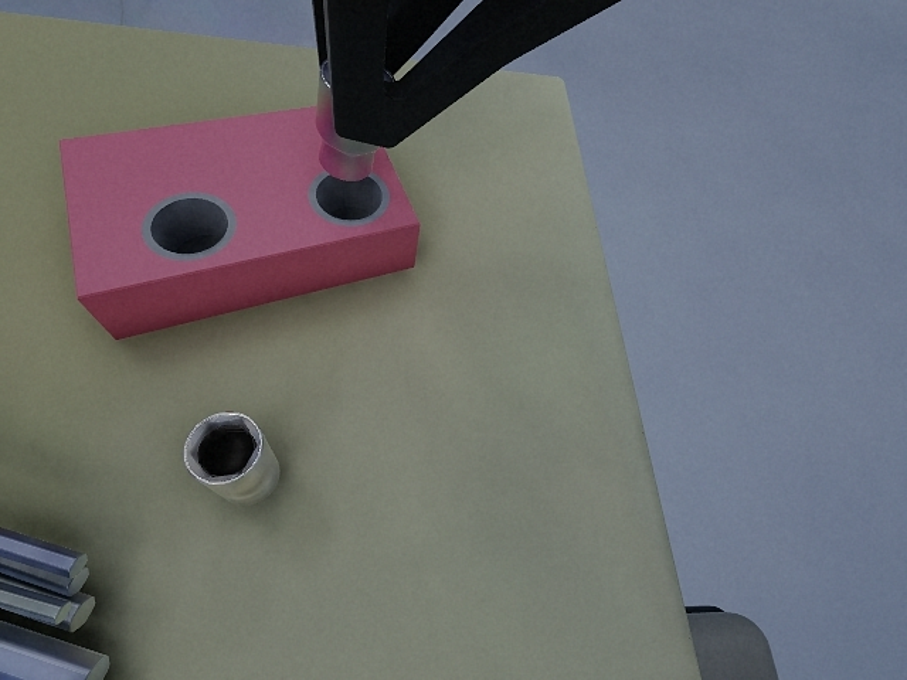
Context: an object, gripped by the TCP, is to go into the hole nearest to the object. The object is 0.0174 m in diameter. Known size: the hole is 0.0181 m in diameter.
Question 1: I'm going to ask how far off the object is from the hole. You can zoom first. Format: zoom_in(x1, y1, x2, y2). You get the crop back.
zoom_in(280, 100, 430, 250)
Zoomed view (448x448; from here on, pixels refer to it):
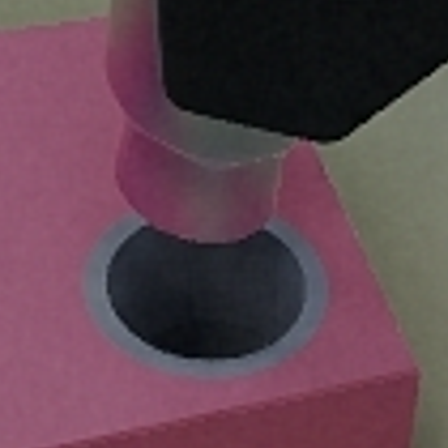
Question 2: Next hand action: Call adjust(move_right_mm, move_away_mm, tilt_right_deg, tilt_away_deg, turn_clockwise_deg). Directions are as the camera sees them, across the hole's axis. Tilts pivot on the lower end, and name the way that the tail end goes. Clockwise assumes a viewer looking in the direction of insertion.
adjust(0.5, -4.0, -9, 0, 0)
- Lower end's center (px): [197, 183]
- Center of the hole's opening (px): [207, 284]
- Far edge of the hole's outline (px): [204, 212]
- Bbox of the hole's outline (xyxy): [106, 212, 306, 360]
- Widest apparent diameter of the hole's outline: 200 px
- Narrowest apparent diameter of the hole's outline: 147 px
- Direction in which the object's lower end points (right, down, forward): [-0.30, 0.47, 0.83]
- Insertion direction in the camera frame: [-0.15, 0.46, 0.87]
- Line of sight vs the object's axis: 48 deg
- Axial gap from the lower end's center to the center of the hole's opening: 8 mm
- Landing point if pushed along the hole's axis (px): [200, 251]
